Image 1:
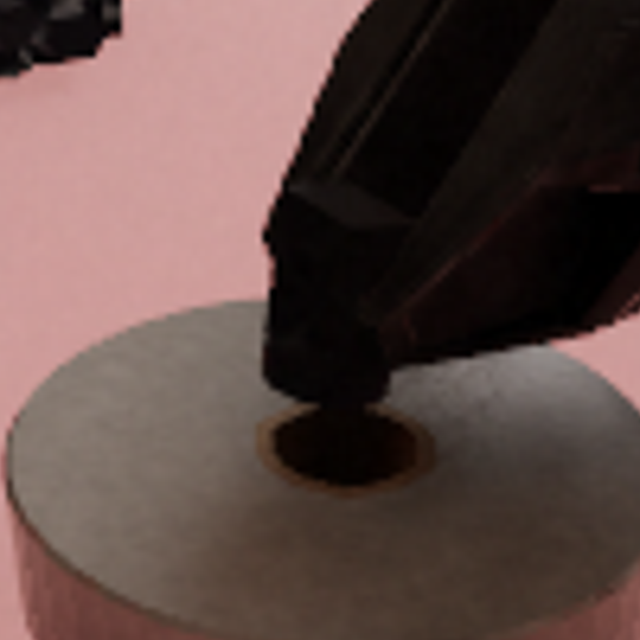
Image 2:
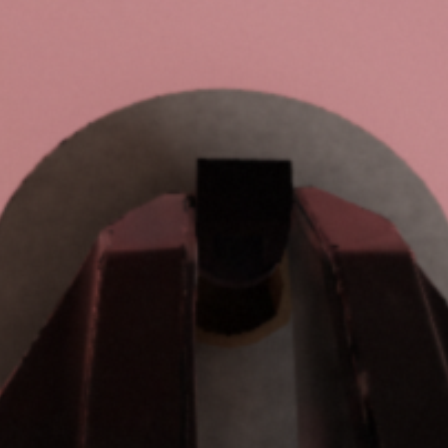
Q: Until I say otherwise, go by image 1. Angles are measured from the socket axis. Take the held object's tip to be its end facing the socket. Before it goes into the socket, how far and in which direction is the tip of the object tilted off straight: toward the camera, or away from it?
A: 6° toward the camera

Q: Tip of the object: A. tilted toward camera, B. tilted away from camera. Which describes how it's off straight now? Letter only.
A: A

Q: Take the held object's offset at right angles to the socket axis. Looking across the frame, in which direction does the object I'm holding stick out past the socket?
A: To the left.

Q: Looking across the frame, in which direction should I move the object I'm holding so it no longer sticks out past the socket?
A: To the right.

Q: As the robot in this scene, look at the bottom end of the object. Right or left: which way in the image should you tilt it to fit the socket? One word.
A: right

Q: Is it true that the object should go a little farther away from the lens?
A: Yes
